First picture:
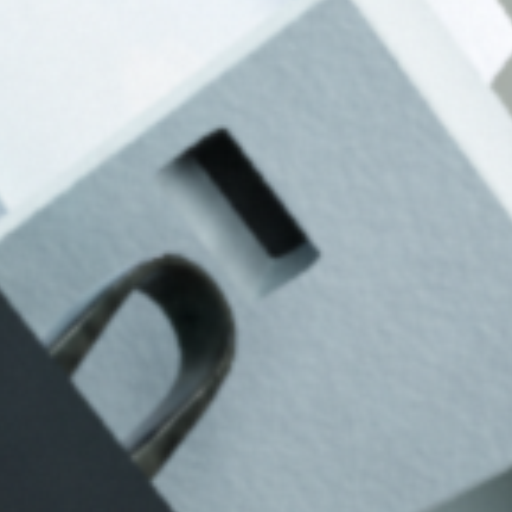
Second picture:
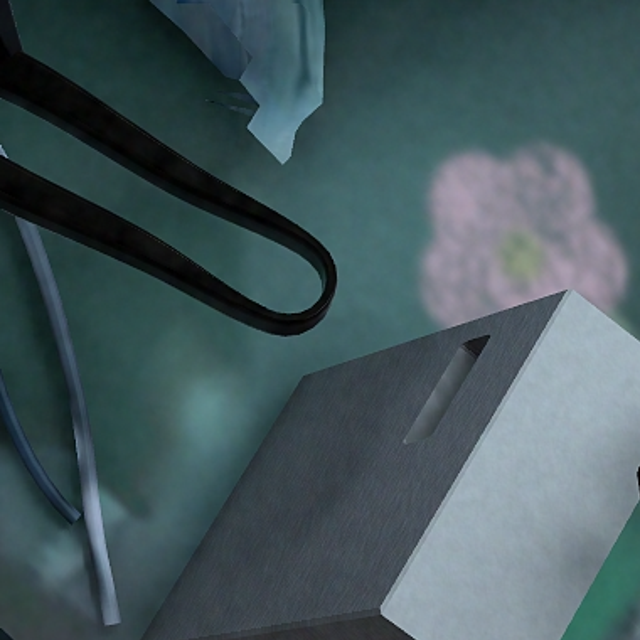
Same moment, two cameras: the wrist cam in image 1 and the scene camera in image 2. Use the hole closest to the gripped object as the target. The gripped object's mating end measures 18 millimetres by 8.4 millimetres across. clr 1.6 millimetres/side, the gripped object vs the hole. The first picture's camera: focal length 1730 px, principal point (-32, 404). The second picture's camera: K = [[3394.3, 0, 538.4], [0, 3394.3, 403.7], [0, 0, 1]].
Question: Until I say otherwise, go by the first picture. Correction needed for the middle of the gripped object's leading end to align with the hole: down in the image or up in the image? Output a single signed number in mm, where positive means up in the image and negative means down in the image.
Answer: 0.8

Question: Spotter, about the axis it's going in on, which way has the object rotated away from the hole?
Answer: Clockwise

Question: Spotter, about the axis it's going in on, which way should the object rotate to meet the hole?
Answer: Counterclockwise

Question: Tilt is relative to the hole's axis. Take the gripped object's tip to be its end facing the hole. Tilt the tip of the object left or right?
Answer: Left

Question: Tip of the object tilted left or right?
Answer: Right

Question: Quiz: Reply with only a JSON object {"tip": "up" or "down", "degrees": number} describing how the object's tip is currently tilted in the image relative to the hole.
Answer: {"tip": "up", "degrees": 14}

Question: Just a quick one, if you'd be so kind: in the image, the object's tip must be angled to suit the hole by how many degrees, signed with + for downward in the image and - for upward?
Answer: +14°
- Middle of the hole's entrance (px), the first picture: (237, 216)
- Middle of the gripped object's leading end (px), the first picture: (193, 293)
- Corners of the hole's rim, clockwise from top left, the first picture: (150, 175), (222, 123), (324, 258), (250, 306)
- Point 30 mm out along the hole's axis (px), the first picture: (180, 305)
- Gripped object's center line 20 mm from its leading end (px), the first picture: (108, 393)
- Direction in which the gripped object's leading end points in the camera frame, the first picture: [0.54, -0.57, 0.62]
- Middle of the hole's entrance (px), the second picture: (446, 389)
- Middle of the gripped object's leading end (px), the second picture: (329, 307)
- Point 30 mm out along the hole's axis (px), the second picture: (305, 282)
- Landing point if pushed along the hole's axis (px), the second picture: (443, 393)
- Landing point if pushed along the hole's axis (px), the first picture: (238, 223)
